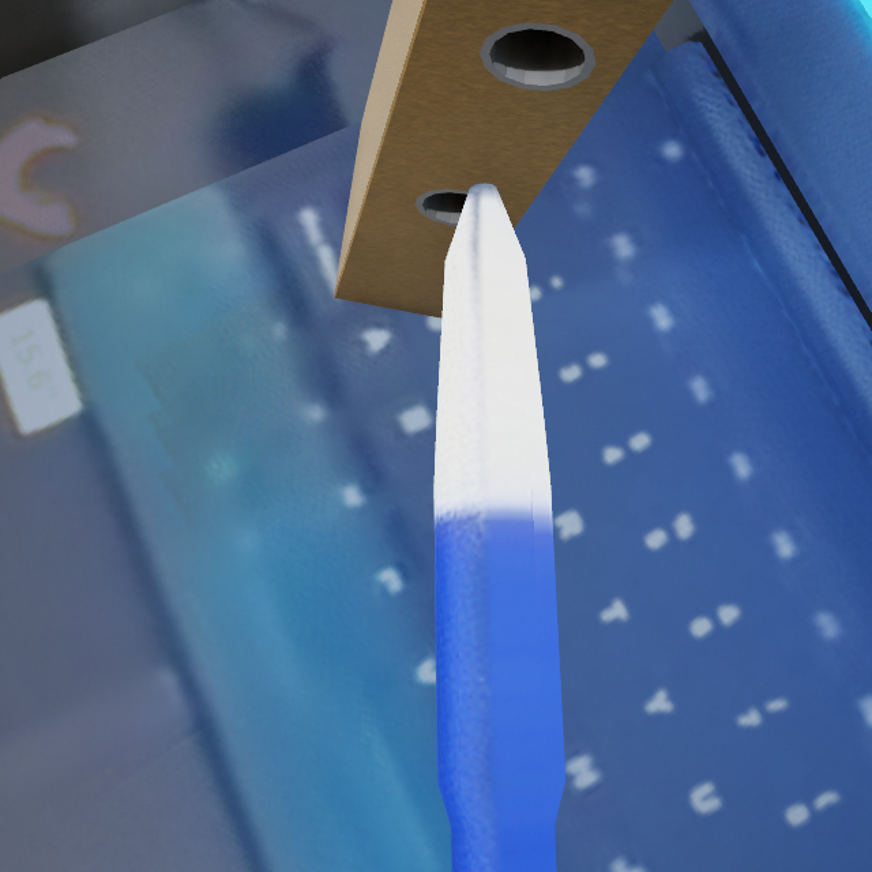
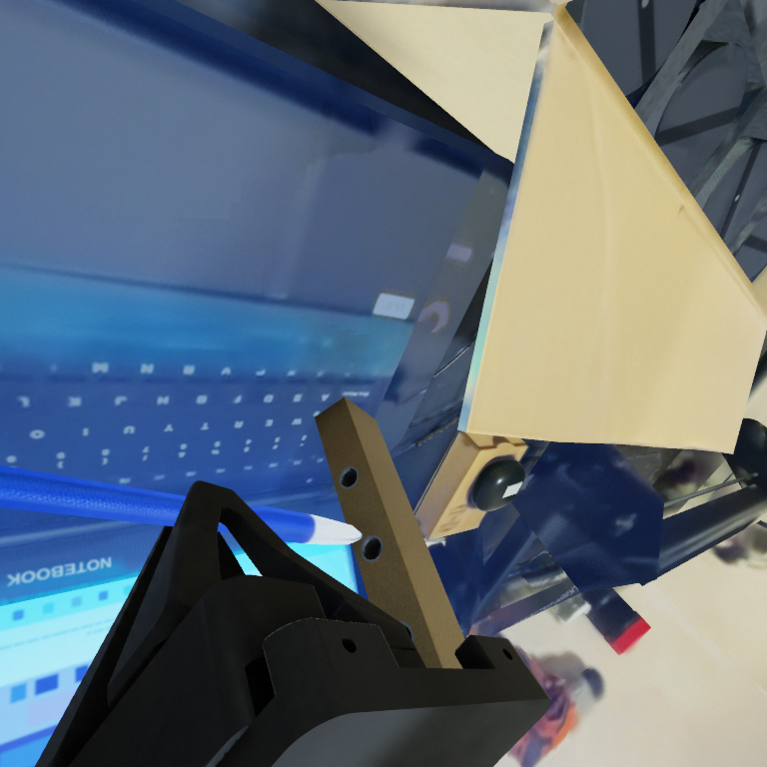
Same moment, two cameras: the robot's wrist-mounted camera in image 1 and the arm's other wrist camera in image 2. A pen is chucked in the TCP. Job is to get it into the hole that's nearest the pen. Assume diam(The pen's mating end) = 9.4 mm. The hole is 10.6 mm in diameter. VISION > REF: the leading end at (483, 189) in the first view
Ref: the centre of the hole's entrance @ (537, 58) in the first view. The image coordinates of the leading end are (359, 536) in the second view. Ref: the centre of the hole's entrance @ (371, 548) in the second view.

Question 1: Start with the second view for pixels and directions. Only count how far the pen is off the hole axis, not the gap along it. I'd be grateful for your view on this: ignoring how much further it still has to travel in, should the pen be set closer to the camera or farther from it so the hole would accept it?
farther
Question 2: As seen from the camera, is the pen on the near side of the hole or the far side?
near
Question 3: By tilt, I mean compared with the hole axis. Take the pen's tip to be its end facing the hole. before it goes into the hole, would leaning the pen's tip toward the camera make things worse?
yes
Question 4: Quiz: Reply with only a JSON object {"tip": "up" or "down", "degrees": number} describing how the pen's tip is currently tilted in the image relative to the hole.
{"tip": "up", "degrees": 7}
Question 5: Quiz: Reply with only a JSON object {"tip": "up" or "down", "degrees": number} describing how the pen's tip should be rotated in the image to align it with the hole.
{"tip": "down", "degrees": 7}
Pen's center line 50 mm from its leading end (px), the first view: (497, 670)
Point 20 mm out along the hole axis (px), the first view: (517, 227)
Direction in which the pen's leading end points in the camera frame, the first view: [-0.02, -0.97, 0.23]
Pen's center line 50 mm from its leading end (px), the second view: (277, 524)
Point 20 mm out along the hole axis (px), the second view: (349, 540)
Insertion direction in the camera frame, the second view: [0.49, 0.44, 0.75]
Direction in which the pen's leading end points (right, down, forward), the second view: [0.59, 0.33, 0.74]
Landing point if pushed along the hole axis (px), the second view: (377, 542)
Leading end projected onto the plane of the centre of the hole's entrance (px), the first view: (500, 56)
